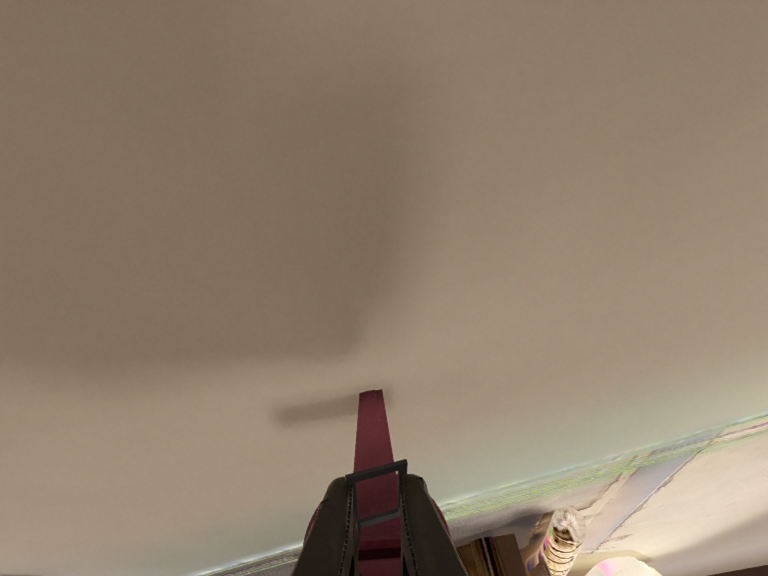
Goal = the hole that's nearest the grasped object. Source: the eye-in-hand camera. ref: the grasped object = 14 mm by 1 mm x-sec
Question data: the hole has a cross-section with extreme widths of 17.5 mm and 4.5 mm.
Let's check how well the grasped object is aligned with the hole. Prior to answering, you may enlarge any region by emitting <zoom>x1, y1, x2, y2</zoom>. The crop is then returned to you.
<zoom>300, 426, 450, 576</zoom>
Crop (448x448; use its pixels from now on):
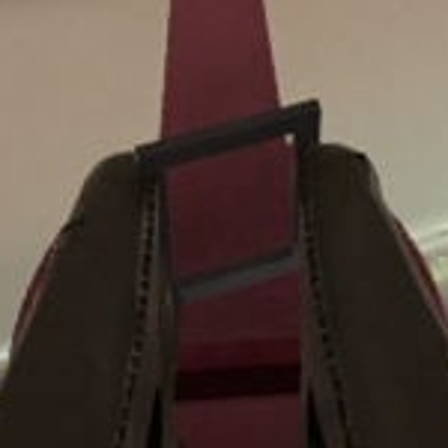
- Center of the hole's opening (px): (232, 369)
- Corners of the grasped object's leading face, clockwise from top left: (147, 302), (313, 252), (317, 264), (150, 314)
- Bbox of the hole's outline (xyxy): [138, 334, 328, 405]
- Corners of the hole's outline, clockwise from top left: (138, 347), (323, 334), (328, 391), (138, 405)
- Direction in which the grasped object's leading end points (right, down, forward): [0.01, 0.88, 0.47]

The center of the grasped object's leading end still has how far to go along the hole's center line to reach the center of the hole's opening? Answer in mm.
Unclear from nearly end-on: roughly 14 to 28 mm. A look from the side would help.
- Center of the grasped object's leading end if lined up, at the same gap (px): (231, 309)
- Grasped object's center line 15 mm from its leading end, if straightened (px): (233, 227)
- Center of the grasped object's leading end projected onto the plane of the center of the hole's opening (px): (233, 345)

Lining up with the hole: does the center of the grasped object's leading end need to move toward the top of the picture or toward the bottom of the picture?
Down

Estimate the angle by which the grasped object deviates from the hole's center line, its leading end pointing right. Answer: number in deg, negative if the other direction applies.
1

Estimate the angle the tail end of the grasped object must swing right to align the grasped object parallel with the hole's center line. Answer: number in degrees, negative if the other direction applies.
1

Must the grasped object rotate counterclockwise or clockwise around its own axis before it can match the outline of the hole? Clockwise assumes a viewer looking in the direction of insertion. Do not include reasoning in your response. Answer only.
Clockwise

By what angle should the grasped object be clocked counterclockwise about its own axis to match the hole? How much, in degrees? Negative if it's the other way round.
-13

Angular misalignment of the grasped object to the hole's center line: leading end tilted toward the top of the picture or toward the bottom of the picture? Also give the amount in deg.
Down, 18°

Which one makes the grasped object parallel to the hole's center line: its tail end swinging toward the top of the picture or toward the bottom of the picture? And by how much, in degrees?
Down, 18°

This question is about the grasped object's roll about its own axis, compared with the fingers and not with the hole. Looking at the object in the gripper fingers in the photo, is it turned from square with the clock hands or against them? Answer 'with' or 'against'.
against

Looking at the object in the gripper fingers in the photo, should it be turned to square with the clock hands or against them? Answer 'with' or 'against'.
with
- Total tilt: 18°
